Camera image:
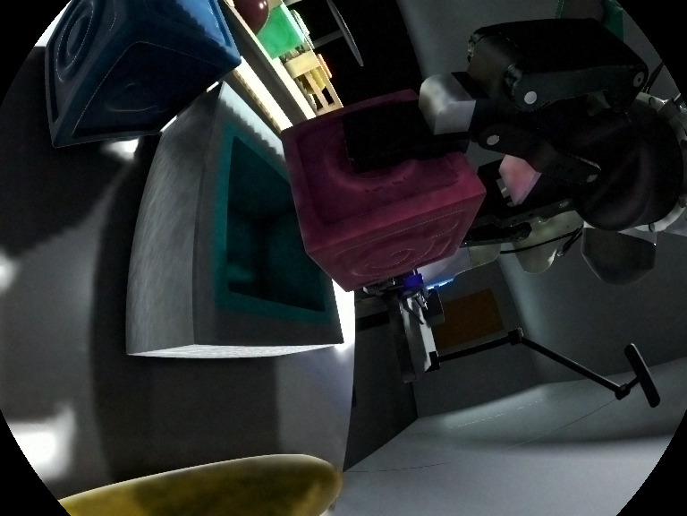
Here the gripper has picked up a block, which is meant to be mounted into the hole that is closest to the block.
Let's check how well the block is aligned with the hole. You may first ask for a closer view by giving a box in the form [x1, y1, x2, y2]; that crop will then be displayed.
[130, 0, 550, 420]
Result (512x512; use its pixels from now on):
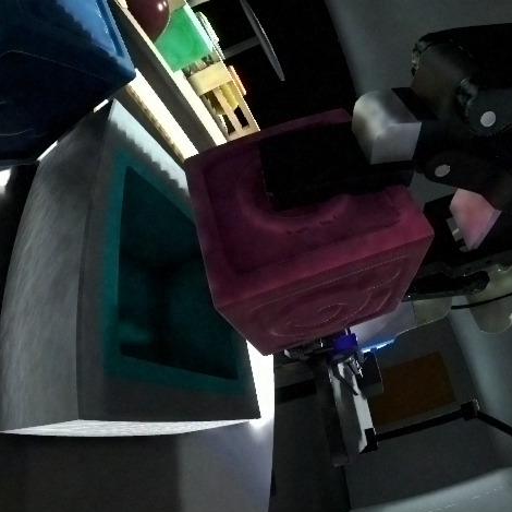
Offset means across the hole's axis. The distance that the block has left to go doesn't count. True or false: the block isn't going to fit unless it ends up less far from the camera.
True
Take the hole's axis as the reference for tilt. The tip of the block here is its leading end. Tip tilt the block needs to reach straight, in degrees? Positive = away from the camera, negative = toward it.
+11°
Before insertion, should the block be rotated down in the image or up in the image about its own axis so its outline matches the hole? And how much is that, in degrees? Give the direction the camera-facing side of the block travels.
1° up
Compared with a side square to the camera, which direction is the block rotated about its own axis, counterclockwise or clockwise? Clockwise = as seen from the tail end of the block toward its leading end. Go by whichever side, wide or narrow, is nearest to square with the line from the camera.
clockwise
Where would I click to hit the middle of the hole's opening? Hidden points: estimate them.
(184, 278)
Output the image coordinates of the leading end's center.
(224, 265)
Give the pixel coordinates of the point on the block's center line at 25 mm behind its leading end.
(297, 239)
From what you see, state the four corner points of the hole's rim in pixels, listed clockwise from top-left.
(127, 160), (216, 244), (239, 381), (119, 354)
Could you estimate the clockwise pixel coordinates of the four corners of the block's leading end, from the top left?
(180, 158), (229, 244), (262, 358), (213, 311)
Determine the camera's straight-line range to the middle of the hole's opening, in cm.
9.8 cm
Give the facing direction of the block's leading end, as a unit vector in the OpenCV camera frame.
[-0.94, 0.33, 0.10]
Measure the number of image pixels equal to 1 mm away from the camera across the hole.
1.5
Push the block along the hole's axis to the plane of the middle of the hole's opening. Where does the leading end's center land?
(196, 277)
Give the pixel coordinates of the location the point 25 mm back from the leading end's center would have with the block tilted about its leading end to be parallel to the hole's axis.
(296, 237)
